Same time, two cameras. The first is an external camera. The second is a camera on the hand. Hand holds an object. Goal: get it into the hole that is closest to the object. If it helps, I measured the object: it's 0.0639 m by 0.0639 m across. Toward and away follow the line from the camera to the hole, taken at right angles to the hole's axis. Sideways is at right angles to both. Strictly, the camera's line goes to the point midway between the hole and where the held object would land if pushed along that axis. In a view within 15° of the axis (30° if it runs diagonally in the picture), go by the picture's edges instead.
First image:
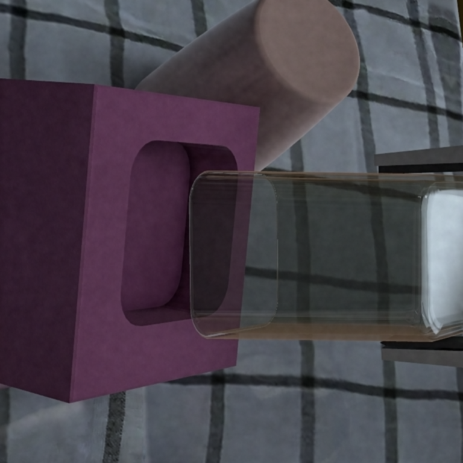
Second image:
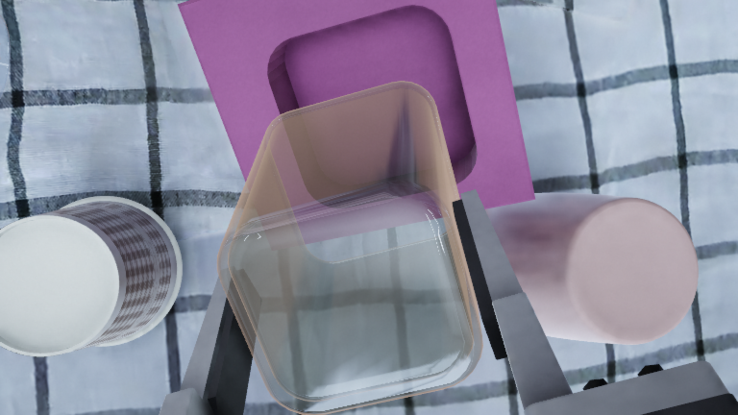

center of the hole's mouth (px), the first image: (183, 232)
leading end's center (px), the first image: (236, 252)
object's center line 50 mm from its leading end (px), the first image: (349, 254)
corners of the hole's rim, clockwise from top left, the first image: (133, 138), (240, 147), (225, 313), (117, 329)
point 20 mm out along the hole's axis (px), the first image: (225, 239)
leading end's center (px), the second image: (364, 178)
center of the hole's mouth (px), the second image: (372, 114)
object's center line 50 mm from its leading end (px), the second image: (359, 237)
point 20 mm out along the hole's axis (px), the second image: (364, 131)
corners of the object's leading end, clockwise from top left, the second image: (254, 120), (427, 71), (468, 233), (310, 272)
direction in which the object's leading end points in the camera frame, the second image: [0.02, -0.39, 0.92]
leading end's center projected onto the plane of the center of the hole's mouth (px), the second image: (369, 166)
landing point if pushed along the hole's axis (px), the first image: (211, 248)

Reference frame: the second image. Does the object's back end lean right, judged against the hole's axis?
yes

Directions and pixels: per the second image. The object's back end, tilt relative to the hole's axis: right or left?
right

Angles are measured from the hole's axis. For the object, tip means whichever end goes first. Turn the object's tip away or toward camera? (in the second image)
toward

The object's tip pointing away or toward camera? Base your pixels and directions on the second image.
away

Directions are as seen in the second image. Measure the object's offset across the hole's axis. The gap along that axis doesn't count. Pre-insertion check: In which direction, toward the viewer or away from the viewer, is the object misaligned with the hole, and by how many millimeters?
Away from the viewer, 19.7 mm

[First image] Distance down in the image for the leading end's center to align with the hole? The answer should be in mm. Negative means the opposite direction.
-4.5

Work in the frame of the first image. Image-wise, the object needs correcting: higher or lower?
Higher

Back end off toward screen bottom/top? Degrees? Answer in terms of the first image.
Toward screen top, 7.0°

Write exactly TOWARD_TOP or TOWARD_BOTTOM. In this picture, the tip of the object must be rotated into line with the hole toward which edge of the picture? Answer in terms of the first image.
TOWARD_TOP
